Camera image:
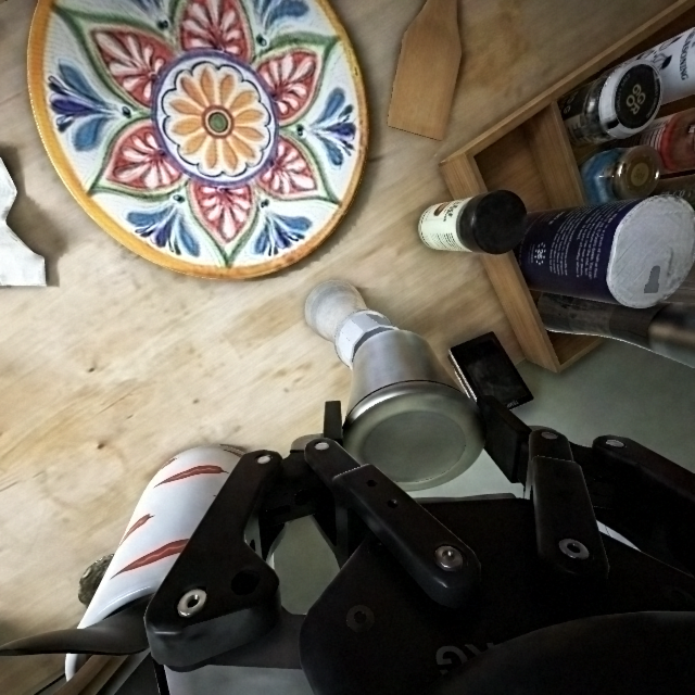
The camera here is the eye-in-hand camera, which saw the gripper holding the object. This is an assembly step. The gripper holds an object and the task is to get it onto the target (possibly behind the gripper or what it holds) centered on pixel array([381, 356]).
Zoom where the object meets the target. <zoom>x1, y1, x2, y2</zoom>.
<zoom>280, 250, 500, 470</zoom>
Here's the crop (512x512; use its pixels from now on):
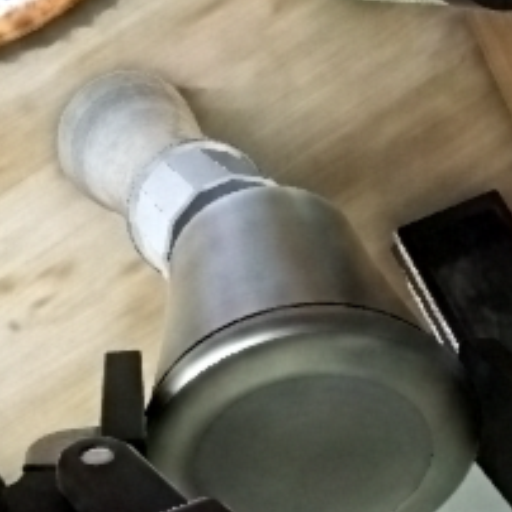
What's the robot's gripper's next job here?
Swing the object's tail end 10° right and 16° up in the image, pivoting on its leading end. Shift the object 1 mm right and 2 mm down in the image. Then push it straight on.
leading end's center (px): (264, 267)
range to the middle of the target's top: 23.4 cm
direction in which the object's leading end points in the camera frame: [-0.03, -0.54, 0.84]
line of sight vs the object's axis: 37°
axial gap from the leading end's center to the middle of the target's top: 24 mm
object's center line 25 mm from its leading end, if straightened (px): (302, 303)
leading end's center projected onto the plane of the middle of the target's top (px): (234, 239)
